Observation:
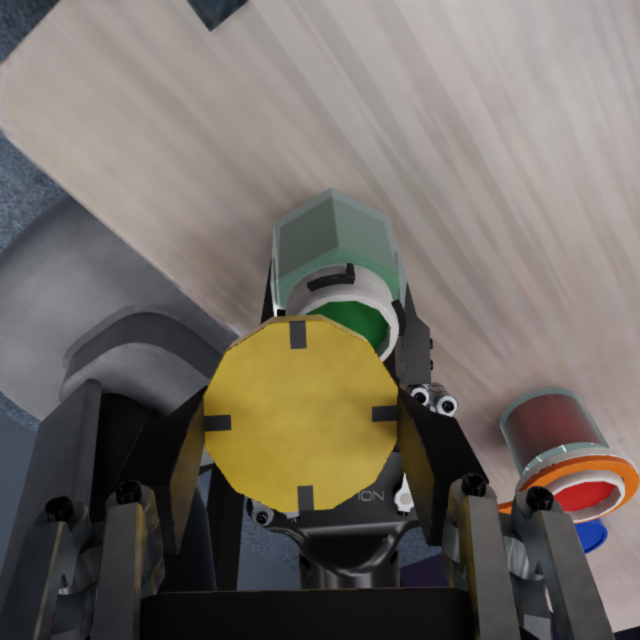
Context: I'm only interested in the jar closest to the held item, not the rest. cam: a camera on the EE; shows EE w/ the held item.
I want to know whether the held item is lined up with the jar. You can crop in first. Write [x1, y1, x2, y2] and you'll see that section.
[190, 210, 490, 510]
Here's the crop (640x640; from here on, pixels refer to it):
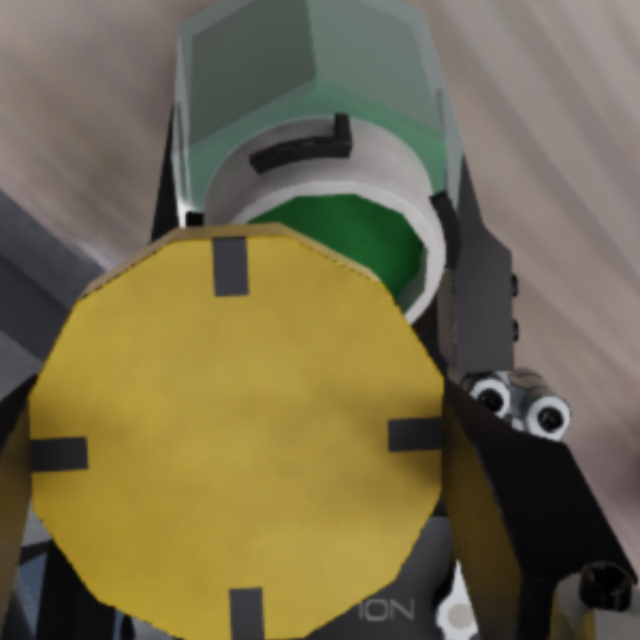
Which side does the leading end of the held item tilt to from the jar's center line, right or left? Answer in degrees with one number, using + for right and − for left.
-3
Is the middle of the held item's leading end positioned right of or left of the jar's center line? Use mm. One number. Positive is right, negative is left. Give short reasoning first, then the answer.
Leading end at (236, 410), jar at (325, 275)
Gap along the axis ≈ 32.9 mm
Pushed straight on, it lands at (234, 276)
Its miss has a component of 90.6 px left
Scale that way ≈ 5.36 px/mm
Offset = 90.6 / 5.36 = 16.9 mm
Answer: -16.9
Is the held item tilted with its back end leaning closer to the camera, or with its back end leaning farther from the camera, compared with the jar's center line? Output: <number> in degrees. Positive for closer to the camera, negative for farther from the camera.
33
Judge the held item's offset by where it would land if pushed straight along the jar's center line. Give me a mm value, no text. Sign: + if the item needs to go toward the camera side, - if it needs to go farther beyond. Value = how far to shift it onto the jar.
-1.2
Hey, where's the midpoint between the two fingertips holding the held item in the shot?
(236, 379)
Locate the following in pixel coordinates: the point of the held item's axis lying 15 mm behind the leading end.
(238, 438)
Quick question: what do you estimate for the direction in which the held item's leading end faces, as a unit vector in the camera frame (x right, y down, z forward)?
[-0.05, -0.11, 0.99]
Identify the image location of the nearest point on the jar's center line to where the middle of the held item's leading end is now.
(340, 408)
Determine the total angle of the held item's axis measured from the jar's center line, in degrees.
33°
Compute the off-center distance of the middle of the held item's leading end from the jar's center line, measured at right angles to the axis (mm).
16.9 mm
